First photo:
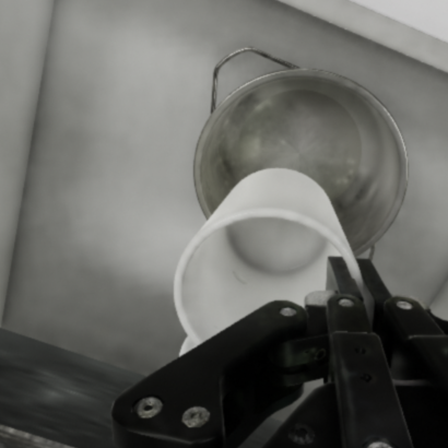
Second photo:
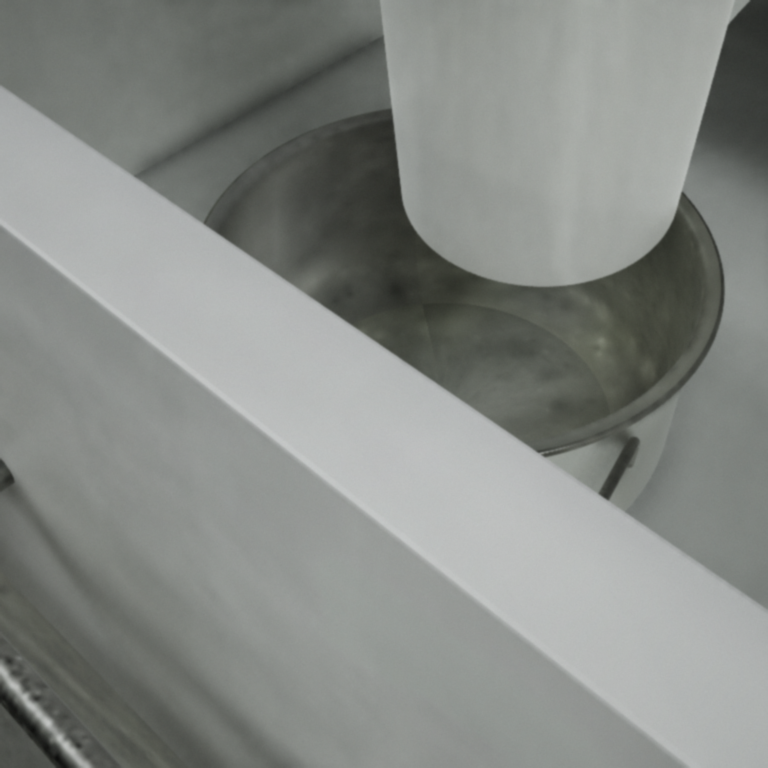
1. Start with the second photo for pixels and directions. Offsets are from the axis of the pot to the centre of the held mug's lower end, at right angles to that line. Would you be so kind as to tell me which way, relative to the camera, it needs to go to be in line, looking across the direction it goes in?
Toward the camera
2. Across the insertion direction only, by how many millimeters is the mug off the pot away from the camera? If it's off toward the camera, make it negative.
+20.1 mm
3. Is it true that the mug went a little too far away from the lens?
Yes
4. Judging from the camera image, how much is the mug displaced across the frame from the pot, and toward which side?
17.8 mm toward the right
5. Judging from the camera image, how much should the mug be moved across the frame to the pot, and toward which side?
17.8 mm toward the left
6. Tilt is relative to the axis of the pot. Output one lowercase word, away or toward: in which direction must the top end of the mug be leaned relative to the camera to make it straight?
away
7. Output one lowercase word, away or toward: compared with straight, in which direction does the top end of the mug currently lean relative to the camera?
toward
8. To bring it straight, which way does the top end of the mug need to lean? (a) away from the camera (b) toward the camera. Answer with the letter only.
a
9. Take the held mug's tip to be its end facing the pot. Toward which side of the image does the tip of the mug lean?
Right
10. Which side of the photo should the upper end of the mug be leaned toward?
The right.
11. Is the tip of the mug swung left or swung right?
It's swung right.
